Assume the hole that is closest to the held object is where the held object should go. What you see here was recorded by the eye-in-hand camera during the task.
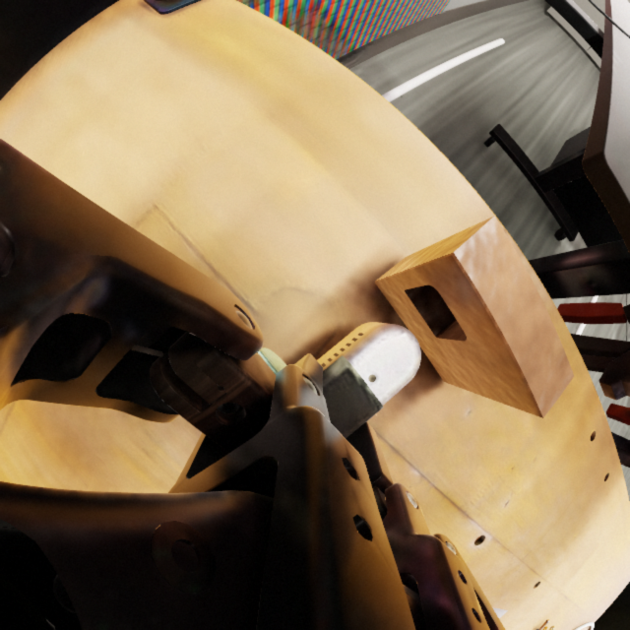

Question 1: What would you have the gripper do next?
Move the held object 2 mm toward the bottom of the picture and 2 mm toward the viewer. Then guide it straight in.

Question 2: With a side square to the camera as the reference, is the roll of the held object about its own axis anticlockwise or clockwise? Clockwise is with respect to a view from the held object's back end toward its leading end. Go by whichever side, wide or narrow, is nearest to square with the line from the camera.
Clockwise
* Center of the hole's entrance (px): [434, 314]
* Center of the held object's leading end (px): [404, 334]
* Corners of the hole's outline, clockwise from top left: [403, 290], [432, 283], [470, 341], [436, 337]
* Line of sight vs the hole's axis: 67.2°
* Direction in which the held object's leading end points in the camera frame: [0.77, -0.63, 0.10]
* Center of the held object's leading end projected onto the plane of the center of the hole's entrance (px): [430, 311]
